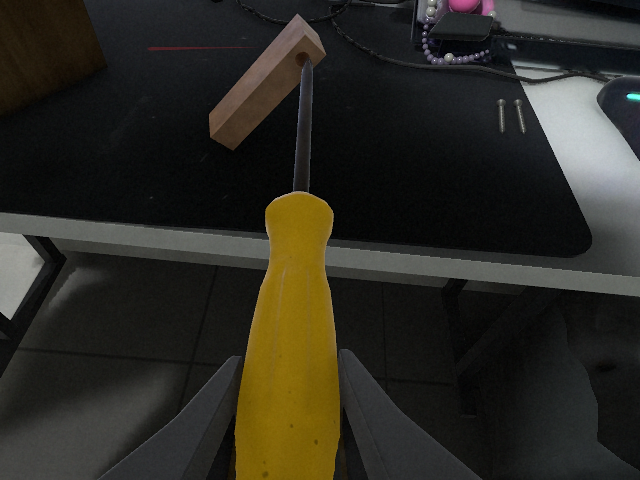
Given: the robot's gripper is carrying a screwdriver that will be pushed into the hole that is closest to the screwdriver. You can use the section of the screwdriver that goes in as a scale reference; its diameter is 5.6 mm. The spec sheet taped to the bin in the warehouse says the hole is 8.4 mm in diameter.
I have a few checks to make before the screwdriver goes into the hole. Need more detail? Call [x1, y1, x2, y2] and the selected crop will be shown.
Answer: [250, 10, 350, 110]
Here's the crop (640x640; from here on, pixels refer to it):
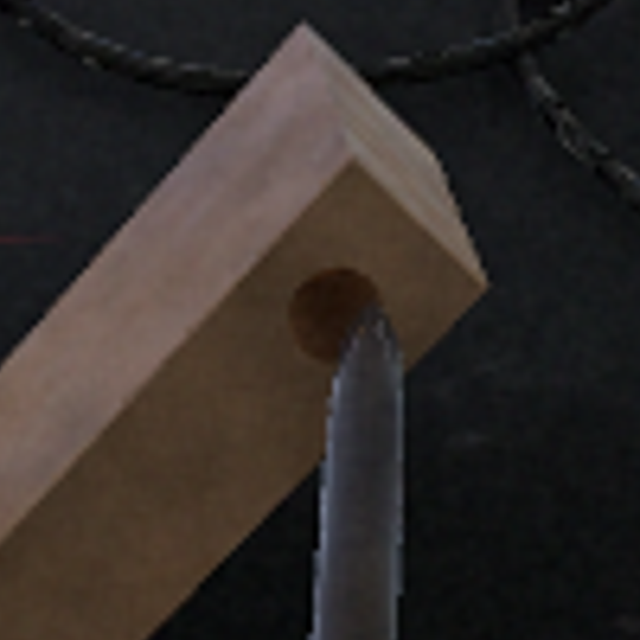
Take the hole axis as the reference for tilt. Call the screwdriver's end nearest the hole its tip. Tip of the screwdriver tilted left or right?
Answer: Right
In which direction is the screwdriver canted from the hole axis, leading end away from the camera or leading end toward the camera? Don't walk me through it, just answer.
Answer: away
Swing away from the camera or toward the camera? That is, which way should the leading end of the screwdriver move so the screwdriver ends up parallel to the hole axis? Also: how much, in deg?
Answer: 4° toward
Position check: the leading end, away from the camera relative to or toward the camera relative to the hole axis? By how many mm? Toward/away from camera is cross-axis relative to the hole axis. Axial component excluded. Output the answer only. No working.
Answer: 0.8 mm toward
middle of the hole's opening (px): (336, 315)
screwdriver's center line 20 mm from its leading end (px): (364, 435)
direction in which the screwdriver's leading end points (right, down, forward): [0.01, -0.79, 0.61]
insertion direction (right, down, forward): [-0.20, -0.78, 0.59]
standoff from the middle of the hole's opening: 2.4 mm
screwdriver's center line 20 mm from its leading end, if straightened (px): (417, 434)
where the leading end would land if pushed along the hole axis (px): (367, 293)
